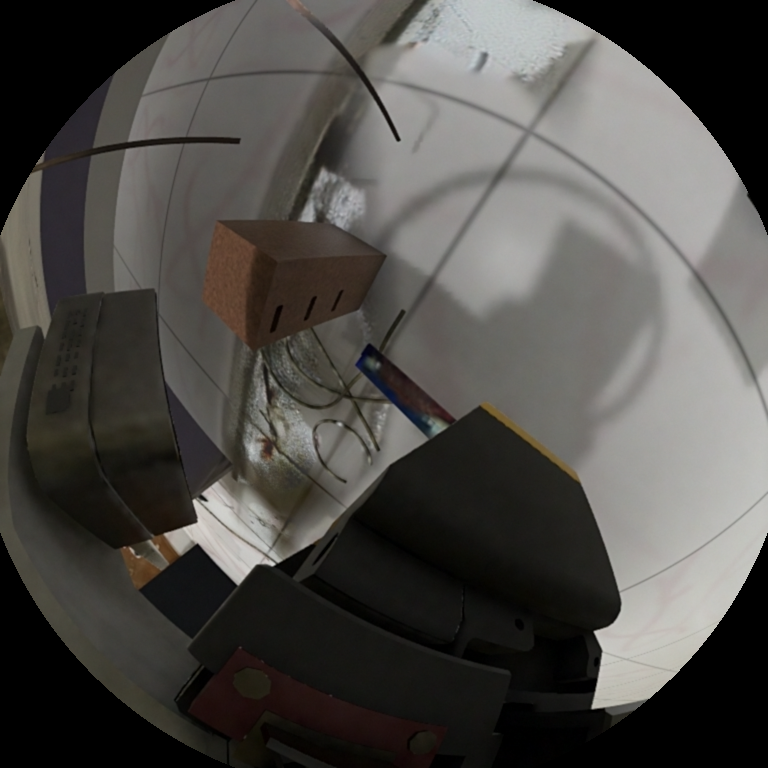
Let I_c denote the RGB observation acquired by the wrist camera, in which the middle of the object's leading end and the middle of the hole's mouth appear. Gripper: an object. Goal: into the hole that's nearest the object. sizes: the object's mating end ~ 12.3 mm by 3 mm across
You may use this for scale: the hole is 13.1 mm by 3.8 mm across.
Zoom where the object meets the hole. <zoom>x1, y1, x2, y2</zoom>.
<zoom>270, 210, 500, 440</zoom>
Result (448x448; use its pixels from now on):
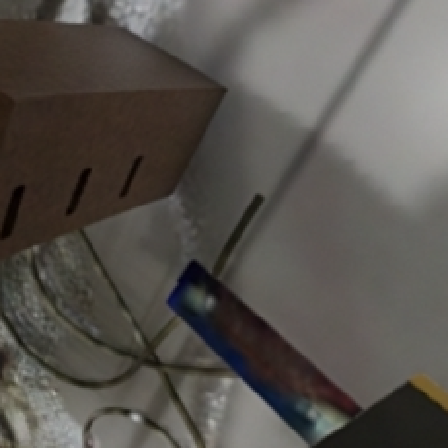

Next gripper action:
Tilt the object's back end 5° toward the top of the picture and 8° to the far side, pivoting on its leading end. Turn it 15° counterclockwise, as seen from its back end. Move the object 1.7 mm toward the top of the picture and 1.7 mm to the far side. Then slide it straight in.
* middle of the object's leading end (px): [179, 280]
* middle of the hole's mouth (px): [78, 192]
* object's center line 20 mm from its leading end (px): [248, 345]

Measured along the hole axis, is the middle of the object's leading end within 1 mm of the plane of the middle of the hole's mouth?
no
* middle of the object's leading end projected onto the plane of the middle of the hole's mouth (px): [70, 195]
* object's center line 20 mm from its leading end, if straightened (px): [256, 340]
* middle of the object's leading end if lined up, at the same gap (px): [186, 275]
